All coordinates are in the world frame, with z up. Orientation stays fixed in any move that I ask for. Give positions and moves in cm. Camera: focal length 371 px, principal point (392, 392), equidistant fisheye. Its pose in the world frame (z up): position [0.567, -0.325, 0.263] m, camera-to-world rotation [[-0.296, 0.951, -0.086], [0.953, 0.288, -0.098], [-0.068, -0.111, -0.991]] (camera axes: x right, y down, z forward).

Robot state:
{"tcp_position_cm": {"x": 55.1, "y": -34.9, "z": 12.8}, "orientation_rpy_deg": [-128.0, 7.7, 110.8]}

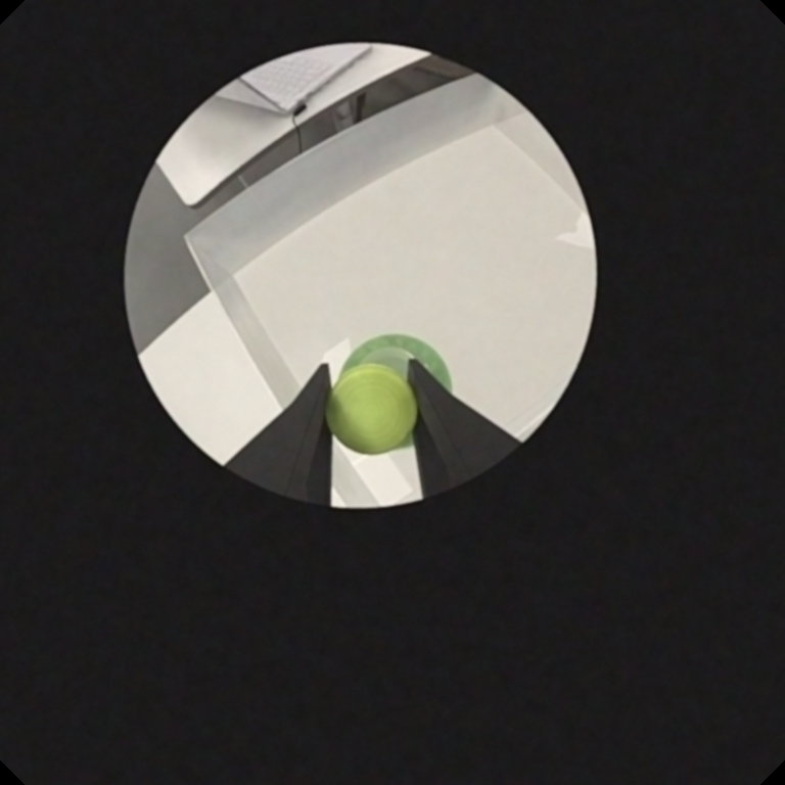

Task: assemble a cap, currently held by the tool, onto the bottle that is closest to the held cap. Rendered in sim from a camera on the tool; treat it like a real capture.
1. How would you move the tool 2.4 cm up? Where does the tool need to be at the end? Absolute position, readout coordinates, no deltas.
{"x": 55.1, "y": -34.9, "z": 15.2}
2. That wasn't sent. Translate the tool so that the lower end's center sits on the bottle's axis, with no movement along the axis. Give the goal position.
{"x": 53.7, "y": -34.9, "z": 12.8}
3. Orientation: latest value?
[-128.0, 7.7, 110.8]
